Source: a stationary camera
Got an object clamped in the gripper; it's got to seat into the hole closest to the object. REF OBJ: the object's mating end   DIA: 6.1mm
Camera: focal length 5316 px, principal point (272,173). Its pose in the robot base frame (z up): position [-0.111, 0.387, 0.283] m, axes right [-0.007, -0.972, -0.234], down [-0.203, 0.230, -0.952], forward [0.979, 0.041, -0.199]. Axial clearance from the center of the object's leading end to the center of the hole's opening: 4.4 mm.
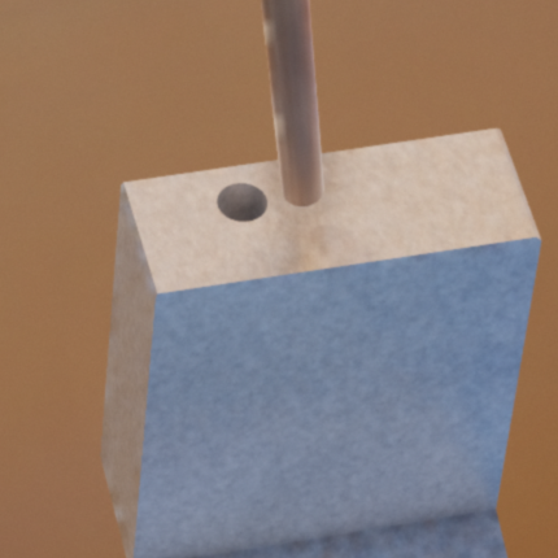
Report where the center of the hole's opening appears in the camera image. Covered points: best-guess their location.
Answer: (242,202)

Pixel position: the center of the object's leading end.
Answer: (303,194)

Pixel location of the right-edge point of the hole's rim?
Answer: (267,205)

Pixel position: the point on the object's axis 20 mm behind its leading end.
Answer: (295,109)

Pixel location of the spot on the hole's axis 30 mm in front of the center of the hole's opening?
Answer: (257,54)

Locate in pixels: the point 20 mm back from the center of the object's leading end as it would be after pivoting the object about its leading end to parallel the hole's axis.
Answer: (314,96)

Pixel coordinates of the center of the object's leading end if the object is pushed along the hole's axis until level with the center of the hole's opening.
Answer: (301,215)

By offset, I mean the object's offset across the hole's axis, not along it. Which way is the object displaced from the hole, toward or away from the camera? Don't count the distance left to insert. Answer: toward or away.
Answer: toward

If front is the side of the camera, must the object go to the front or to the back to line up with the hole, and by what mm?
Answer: To the back, 1.2 mm.

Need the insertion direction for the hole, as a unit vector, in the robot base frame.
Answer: [0.61, 0.25, -0.75]

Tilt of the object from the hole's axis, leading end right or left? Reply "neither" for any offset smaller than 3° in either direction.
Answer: Right

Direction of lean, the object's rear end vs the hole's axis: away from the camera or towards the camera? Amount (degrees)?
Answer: 7° towards

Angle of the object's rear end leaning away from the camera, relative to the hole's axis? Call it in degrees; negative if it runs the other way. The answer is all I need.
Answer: -7

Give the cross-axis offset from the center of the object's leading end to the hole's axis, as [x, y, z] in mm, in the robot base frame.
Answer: [1.2, 7.4, 3.4]

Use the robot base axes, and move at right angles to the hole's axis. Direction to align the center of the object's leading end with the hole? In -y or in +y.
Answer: +y
